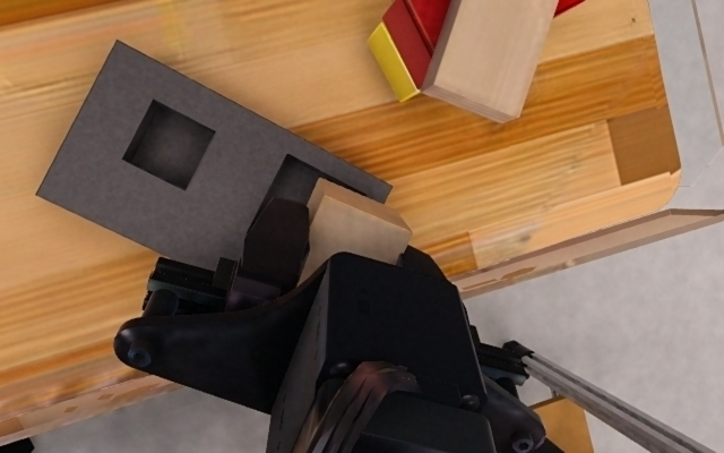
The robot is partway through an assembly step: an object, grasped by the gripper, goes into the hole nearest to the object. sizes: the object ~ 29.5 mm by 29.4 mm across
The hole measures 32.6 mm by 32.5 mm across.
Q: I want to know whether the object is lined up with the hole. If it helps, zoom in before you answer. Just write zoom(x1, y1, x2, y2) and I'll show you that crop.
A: zoom(150, 60, 490, 400)
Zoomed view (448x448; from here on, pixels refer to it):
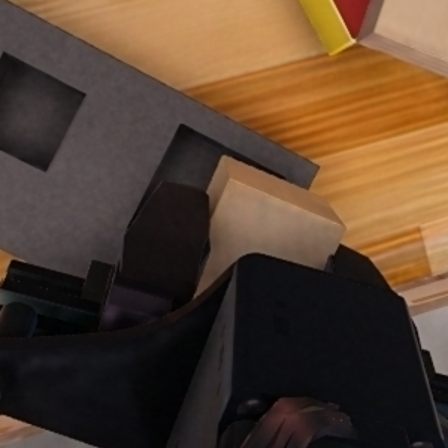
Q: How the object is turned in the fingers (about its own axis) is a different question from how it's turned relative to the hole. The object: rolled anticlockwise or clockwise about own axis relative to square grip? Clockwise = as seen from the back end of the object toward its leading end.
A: clockwise
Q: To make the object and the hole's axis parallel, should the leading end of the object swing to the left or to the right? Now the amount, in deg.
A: 4 degrees left
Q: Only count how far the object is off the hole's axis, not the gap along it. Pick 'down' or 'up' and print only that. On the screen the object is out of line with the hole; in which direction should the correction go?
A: up
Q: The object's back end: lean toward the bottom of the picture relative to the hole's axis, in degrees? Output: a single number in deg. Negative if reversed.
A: +12
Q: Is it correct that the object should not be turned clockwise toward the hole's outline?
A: No
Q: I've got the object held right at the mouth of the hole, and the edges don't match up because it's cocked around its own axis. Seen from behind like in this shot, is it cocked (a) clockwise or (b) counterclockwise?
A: b
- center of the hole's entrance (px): (207, 204)
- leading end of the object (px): (251, 226)
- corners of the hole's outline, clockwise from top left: (180, 122), (287, 178), (233, 284), (124, 231)
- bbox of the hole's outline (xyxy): [124, 122, 287, 284]
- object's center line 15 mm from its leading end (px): (256, 242)
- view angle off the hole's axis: 6 degrees
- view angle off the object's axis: 16 degrees
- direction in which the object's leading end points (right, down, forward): [-0.12, -0.26, 0.96]
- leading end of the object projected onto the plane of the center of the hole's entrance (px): (247, 224)
